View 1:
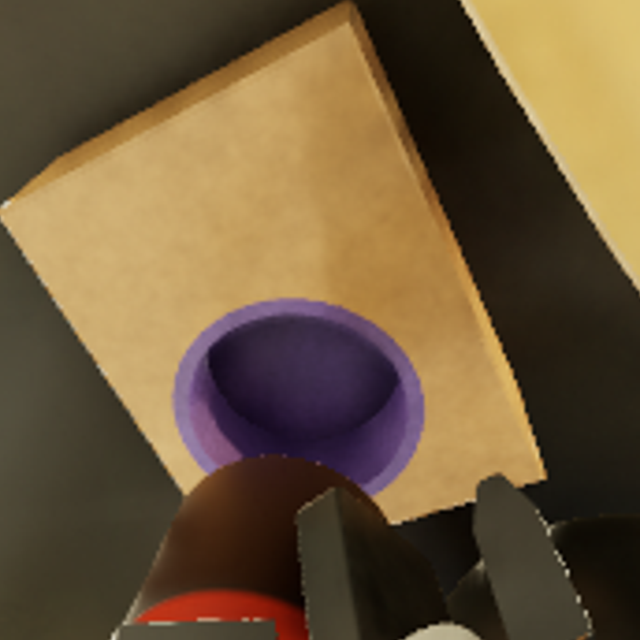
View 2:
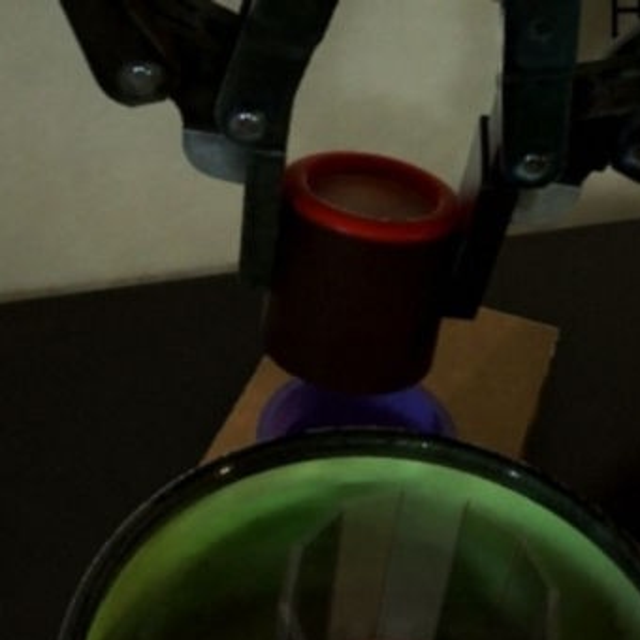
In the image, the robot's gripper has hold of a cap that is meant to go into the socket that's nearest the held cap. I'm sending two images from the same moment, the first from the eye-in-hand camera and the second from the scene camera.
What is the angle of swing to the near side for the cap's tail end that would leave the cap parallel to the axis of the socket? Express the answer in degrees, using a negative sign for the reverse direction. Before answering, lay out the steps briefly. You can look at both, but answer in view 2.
Leading end at (347, 345)
30 mm back along its center line: (370, 221)
If it were straight, that would be at (358, 233)
The difference has a component of 15.9 px to the far side
At about 2.94 px/mm, that's 15.9 / 2.94 = 5.4 mm
Its tail end leans asin(5.4 / 30) = 10° that way, so its leading end points to the near side
Final answer: 10
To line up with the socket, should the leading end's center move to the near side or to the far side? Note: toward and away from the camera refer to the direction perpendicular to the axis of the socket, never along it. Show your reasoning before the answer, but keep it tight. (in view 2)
View 2: leading end at (347, 345), socket at (357, 434)
View 1: leading end at (283, 560), socket at (295, 414)
Let g be the gap along the axis, d the offset away from view 2's camera, and s the offset to the right in view 2
s ≈ -4.6 mm
In view 2 it looks 19.0 mm out along the axis: 0.7 g + 0.72 d + 0.01 s = 19.0
In view 1 it looks 24.4 mm out along the axis: 0.55 g - 0.57 d - 0.61 s = 24.4
Solving: g = 33.2 mm, d = -5.8 mm
Final answer: far side
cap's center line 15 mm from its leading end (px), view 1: (269, 614)
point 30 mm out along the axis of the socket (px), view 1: (283, 512)
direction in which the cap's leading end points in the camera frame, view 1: [0.21, -0.33, 0.92]
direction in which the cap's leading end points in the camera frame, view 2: [-0.17, 0.79, 0.59]
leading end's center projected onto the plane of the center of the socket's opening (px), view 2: (336, 449)
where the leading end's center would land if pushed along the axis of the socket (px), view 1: (297, 445)
